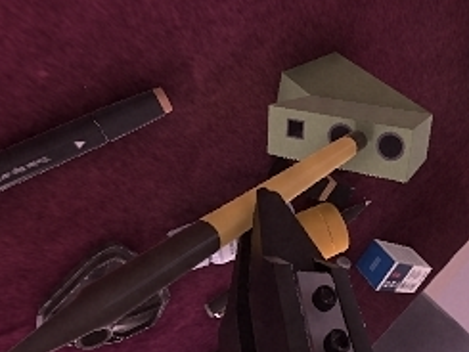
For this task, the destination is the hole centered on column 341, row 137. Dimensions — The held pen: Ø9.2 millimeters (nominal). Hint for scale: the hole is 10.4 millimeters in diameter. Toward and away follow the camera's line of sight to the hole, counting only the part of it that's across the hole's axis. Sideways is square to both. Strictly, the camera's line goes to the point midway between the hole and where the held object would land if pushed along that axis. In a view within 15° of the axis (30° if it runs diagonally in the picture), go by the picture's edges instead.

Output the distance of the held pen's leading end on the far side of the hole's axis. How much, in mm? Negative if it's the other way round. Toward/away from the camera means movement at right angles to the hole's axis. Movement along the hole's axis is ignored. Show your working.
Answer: Leading end at [358, 139], hole at [341, 137]
Gap along the axis ≈ 0.6 mm
Pushed straight in, it lands at [358, 139]
Its miss has a component of 14.7 px to the near side
Scale that way ≈ 2.05 px/mm
Offset = 14.7 / 2.05 = 7.2 mm
Answer: -7.2

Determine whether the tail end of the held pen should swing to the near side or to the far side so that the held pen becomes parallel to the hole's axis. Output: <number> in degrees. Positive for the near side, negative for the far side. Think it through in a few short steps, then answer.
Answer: If it were straight, the held pen would be seen about 23° from end-on
It's seen about 29° from end-on
Its tail end leans 29 - 23 = 6° to the far side, so its leading end points to the near side
Answer: 6

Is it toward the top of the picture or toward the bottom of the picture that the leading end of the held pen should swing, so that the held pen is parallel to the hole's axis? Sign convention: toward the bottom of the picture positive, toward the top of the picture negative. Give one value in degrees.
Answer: 1

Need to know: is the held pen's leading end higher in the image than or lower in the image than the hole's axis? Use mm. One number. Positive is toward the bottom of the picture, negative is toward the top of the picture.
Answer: 4.6

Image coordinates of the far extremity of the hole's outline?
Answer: [331, 142]

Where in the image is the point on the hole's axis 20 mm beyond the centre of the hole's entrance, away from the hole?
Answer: [322, 146]

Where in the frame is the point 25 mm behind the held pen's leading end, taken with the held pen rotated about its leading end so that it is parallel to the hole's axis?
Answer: [336, 152]

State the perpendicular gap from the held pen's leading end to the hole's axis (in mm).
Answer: 8.5
